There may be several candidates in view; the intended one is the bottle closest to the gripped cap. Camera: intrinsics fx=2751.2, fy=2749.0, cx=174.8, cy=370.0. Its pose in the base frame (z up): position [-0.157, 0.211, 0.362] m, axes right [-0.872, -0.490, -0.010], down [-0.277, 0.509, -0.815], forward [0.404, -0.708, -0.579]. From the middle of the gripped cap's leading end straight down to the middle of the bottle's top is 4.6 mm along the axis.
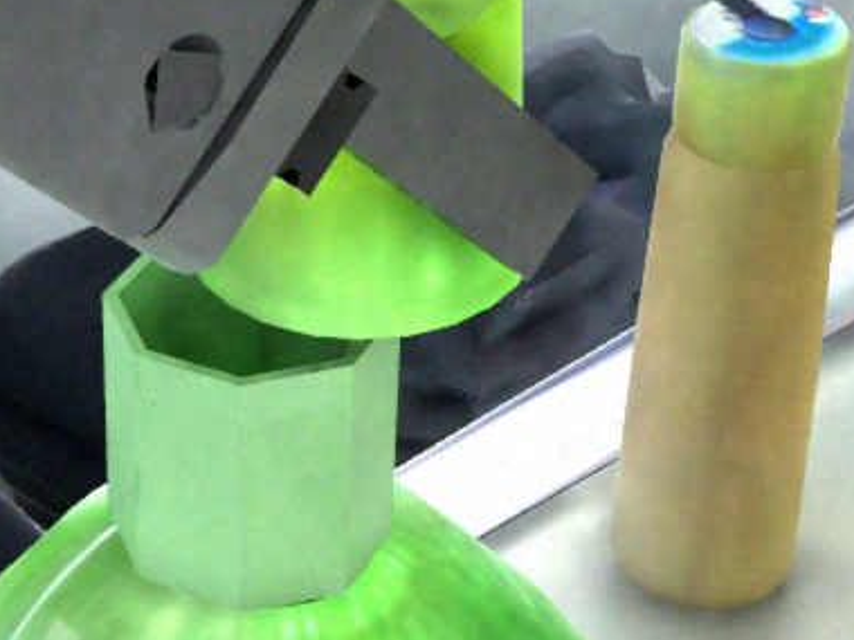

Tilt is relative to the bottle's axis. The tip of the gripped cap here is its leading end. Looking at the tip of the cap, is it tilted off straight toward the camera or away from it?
Away
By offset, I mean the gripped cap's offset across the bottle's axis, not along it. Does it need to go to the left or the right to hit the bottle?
left
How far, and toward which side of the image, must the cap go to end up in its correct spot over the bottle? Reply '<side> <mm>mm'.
left 11mm
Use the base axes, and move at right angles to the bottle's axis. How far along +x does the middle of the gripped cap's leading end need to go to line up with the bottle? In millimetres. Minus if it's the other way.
8
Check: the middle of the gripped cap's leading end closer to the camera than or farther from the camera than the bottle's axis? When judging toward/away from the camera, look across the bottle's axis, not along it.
farther
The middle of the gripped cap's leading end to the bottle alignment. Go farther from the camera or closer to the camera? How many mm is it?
6 mm closer
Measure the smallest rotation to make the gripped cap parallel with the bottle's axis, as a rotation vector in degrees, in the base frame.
[5, -2, 0]
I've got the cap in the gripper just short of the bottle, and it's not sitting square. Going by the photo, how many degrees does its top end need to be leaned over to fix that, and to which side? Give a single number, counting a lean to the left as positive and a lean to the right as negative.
-4°
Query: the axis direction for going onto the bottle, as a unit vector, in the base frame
[0.00, 0.00, -1.00]
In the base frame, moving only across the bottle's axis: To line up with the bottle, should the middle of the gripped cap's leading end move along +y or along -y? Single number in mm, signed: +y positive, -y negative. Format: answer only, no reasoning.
10
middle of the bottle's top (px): (252, 299)
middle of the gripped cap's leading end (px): (361, 234)
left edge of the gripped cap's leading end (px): (183, 240)
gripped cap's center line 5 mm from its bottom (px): (360, 195)
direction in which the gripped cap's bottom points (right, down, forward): [0.08, 0.78, 0.62]
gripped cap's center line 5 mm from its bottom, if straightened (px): (363, 193)
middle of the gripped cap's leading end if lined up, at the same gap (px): (252, 262)
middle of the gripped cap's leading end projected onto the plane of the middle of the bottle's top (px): (360, 271)
